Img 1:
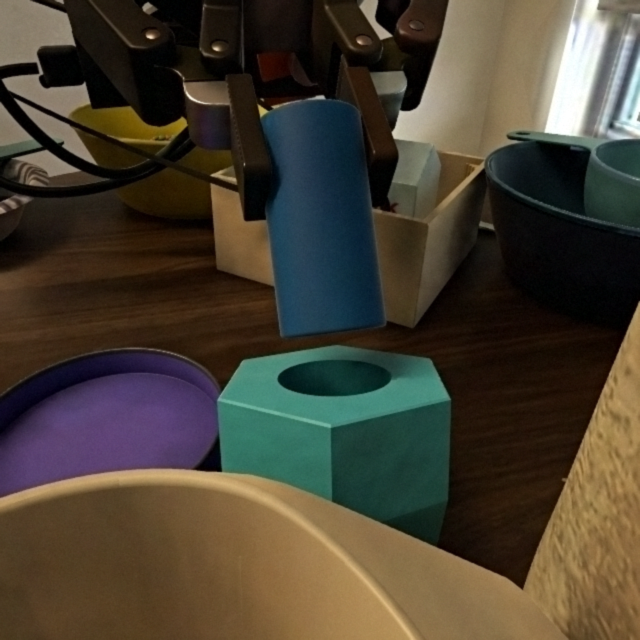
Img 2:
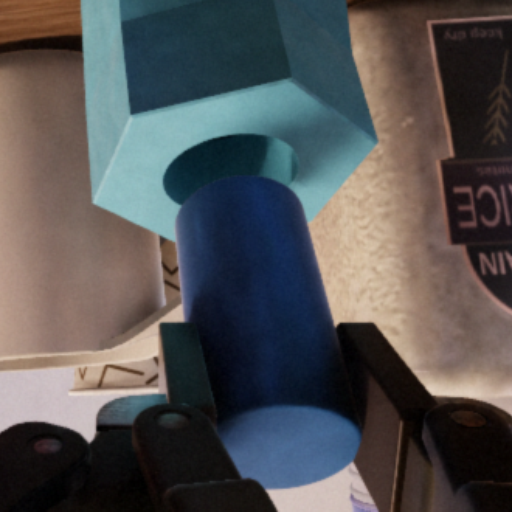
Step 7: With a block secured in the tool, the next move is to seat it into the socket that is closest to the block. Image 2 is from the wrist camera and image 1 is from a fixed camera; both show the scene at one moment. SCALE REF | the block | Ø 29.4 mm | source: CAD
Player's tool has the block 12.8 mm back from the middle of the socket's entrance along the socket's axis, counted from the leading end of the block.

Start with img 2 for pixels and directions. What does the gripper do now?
Swing the block's back end 14° further from the camera, pivoting on its leading end. Then slide it straight in.
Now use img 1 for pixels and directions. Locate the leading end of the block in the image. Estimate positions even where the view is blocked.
(333, 332)
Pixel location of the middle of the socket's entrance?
(334, 376)
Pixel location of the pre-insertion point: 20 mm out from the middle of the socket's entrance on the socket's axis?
(333, 306)
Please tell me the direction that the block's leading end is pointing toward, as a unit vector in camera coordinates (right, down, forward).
[0.12, 0.99, -0.01]
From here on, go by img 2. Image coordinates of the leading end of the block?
(238, 221)
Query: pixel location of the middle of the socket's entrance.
(230, 175)
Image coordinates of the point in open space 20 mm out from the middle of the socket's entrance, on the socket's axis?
(243, 248)
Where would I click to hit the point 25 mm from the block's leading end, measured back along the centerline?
(253, 305)
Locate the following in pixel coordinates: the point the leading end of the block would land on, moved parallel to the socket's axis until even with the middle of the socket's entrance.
(230, 176)
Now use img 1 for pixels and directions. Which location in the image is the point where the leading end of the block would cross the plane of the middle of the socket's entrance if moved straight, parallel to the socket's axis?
(334, 376)
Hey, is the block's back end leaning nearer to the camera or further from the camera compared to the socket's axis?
Further
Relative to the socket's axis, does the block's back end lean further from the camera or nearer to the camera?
Further
